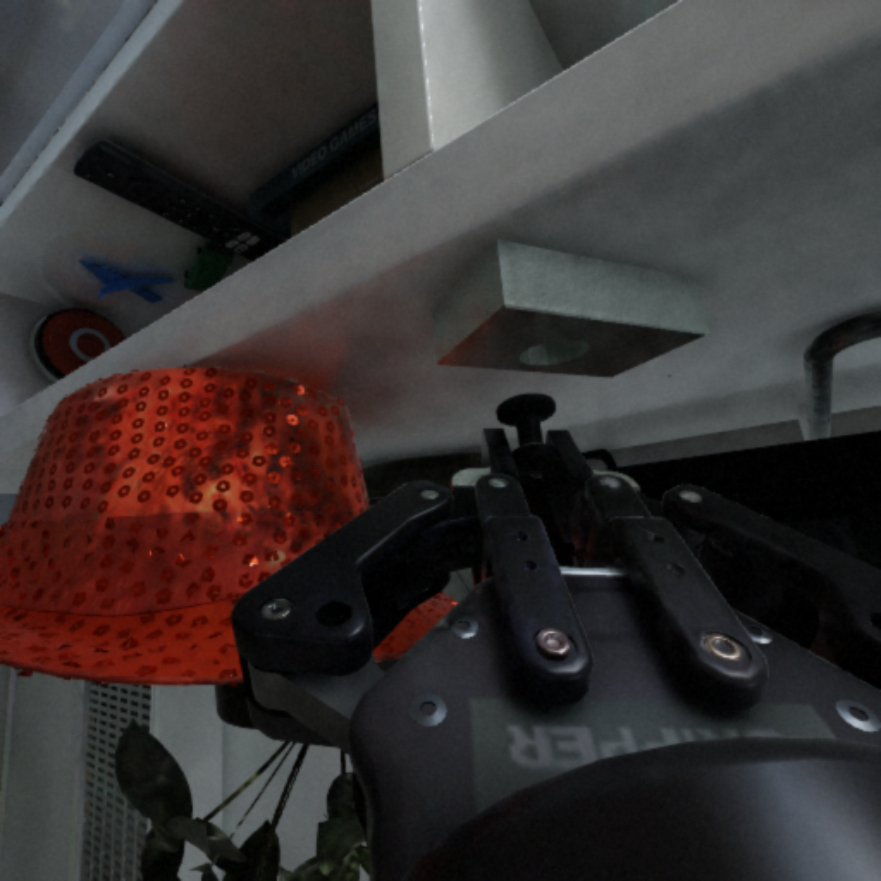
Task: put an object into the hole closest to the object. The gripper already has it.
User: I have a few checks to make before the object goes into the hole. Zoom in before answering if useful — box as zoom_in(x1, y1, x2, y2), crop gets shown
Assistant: zoom_in(370, 250, 610, 490)
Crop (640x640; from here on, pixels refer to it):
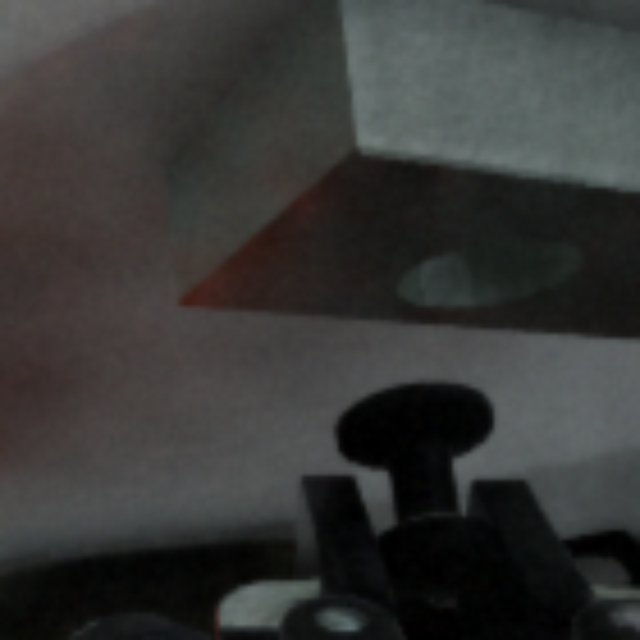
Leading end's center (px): [412, 416]
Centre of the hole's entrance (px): [488, 276]
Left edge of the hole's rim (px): [397, 290]
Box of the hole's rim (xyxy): [398, 239, 582, 308]
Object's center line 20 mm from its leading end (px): [436, 563]
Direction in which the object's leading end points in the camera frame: [-0.08, -0.92, 0.39]
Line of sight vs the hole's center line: 71 deg
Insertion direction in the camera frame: [-0.08, -0.98, 0.19]
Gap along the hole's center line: 17.6 mm
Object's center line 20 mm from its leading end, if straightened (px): [431, 572]
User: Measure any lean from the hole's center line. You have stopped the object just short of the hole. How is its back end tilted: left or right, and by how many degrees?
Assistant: Right, 2°
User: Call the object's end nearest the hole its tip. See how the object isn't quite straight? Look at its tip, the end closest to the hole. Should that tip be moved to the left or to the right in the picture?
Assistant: Right
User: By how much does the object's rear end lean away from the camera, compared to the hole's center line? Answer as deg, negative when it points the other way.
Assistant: -12
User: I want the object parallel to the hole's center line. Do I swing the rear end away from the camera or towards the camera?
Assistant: Away
